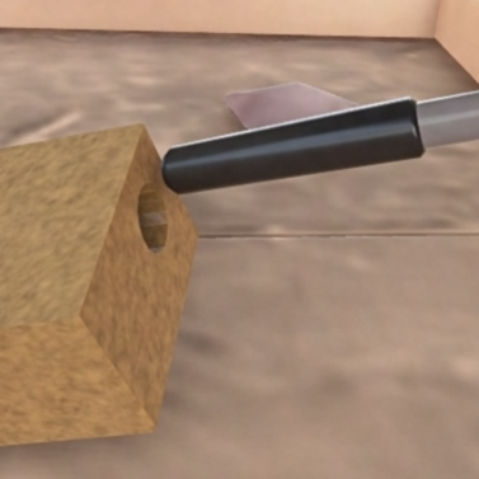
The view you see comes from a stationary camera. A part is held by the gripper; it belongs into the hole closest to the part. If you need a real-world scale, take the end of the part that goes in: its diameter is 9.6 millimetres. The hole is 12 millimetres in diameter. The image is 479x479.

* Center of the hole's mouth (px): (153, 217)
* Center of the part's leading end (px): (168, 172)
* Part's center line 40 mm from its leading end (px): (399, 130)
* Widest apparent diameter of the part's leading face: 48 px
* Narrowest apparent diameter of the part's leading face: 20 px
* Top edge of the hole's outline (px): (148, 182)
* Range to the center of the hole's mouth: 14.4 cm
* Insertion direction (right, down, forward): [-0.96, 0.16, 0.22]
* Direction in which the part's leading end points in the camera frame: [-0.95, 0.18, 0.24]
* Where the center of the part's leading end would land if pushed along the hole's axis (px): (144, 176)
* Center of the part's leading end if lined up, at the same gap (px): (177, 214)
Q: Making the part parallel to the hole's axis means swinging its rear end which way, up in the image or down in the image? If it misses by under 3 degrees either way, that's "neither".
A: neither
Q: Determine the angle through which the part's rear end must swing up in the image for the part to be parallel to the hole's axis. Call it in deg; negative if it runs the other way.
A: -1
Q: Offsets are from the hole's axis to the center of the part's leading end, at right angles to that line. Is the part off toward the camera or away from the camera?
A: toward the camera
